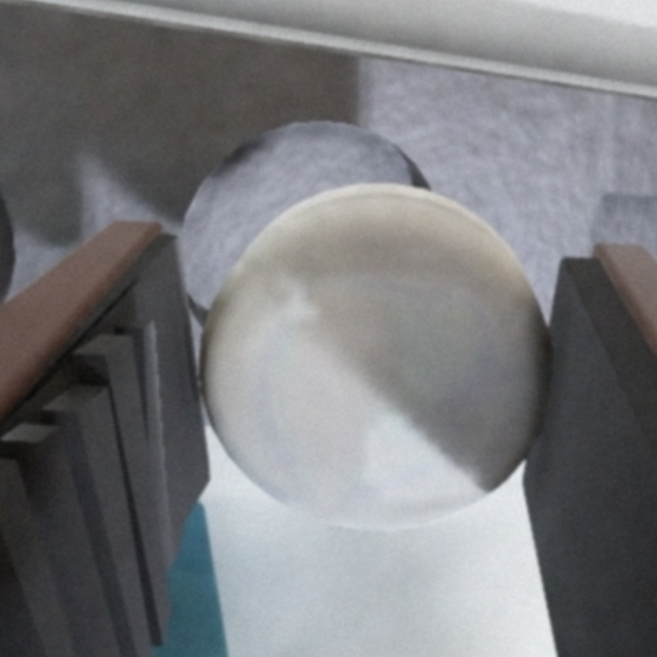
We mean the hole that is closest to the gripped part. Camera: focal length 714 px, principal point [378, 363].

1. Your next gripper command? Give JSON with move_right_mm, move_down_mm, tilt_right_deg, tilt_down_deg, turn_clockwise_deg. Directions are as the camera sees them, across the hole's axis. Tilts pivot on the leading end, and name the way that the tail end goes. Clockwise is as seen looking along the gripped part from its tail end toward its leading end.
{"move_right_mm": 0.4, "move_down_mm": 3.1, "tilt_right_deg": 20, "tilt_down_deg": 8, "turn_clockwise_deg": 0}
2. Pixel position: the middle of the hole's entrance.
[317, 259]
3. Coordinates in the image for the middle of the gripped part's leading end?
[379, 340]
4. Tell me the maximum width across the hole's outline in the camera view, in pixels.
269 px
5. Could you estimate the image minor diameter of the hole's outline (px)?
245 px
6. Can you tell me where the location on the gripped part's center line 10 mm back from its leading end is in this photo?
[375, 381]
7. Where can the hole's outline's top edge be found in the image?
[310, 121]
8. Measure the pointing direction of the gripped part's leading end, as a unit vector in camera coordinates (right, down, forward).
[0.03, -0.40, 0.91]
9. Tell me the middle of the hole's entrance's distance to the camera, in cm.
9.9 cm
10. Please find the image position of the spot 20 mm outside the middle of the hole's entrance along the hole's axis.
[358, 325]
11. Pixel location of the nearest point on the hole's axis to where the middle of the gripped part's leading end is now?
[382, 365]
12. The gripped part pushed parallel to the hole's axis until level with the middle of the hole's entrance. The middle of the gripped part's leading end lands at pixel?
[313, 238]
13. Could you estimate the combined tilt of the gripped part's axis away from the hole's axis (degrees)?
21.2 degrees
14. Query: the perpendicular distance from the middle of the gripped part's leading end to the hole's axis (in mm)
3 mm
